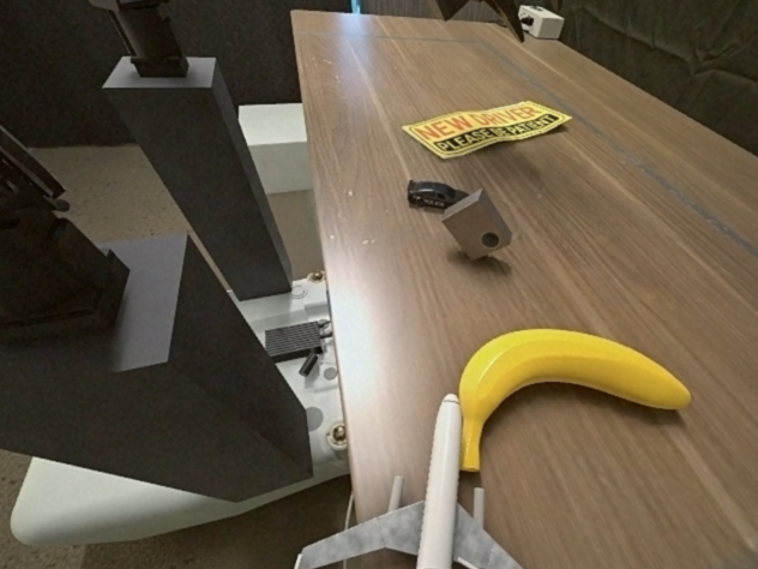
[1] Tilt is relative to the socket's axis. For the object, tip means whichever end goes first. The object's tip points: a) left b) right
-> a

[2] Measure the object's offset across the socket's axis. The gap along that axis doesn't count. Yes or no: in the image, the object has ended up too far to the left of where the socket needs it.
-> No

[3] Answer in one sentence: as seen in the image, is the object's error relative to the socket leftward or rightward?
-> Its error is rightward.

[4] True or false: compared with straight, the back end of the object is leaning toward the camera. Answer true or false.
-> false
